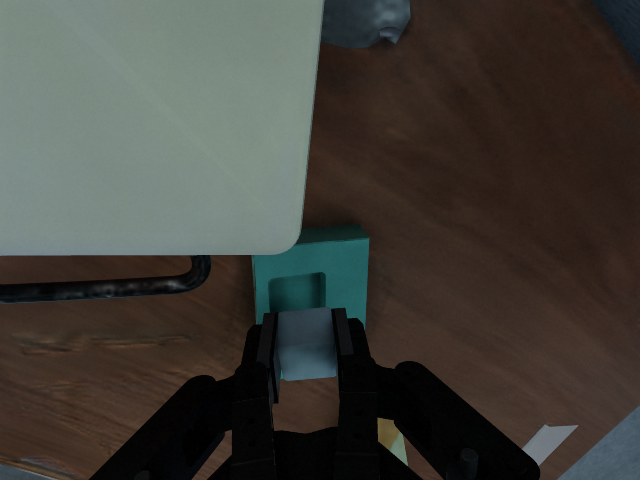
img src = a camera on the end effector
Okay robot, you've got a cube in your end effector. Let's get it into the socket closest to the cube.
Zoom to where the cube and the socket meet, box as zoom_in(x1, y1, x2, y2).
zoom_in(190, 230, 370, 410)
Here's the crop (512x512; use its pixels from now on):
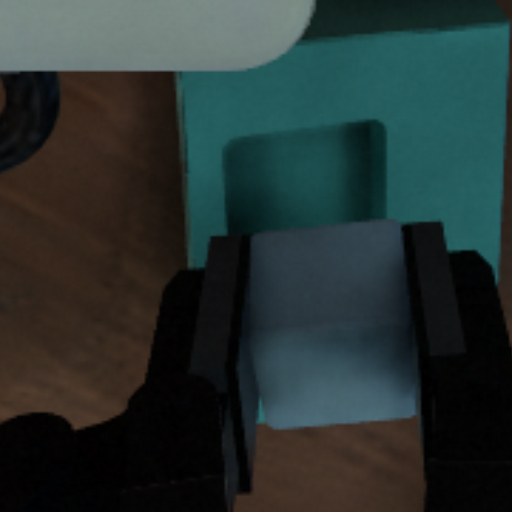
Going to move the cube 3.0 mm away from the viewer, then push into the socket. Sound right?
No. Tilt the cube's back end 12° to the right and 13° toward the viewer, pivoting on its leading end. Roll it 5° clockwise, as seen from its back end. Then make that move, and guide it straight in.
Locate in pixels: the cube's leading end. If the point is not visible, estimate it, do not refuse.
[329, 271]
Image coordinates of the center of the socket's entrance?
[306, 201]
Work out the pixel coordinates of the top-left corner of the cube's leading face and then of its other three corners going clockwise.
[245, 225], [401, 213], [408, 315], [264, 326]
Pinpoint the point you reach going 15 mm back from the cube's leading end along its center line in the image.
[331, 346]
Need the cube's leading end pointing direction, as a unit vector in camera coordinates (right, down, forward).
[-0.05, -0.64, 0.76]
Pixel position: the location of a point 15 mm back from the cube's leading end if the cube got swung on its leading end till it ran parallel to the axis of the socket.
[346, 326]
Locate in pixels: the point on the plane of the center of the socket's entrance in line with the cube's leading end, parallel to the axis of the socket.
[303, 187]
